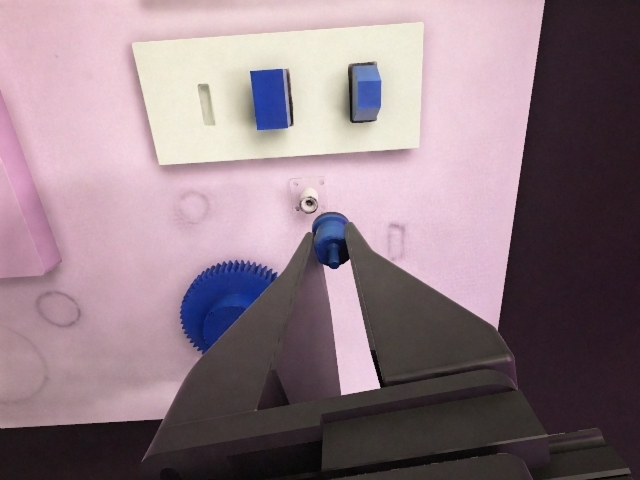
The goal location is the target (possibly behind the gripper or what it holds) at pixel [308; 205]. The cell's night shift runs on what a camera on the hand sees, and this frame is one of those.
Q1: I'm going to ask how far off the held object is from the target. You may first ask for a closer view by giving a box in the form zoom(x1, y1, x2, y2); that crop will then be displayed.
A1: zoom(260, 180, 390, 310)
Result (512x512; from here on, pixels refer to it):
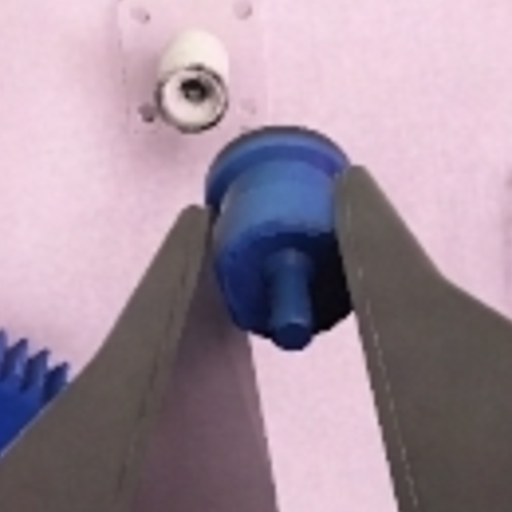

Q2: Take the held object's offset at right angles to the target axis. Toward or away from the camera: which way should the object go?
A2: Away from the camera

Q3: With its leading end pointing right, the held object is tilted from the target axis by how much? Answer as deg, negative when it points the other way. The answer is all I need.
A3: 0

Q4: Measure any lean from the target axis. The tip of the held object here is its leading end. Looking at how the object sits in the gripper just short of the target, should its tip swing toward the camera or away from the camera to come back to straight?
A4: Its tip should swing 13° away from the camera.

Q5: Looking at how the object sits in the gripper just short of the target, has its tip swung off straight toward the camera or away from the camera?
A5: Its tip has swung 13° toward the camera.
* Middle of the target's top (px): (192,99)
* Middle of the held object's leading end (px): (280,187)
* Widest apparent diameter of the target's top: 75 px
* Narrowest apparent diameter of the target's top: 71 px
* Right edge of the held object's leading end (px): (356,185)
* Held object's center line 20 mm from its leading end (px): (291,321)
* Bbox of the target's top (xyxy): [154, 63, 229, 134]
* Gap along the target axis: 31.1 mm
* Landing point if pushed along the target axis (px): (269,89)
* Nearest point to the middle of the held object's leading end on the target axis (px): (186,199)
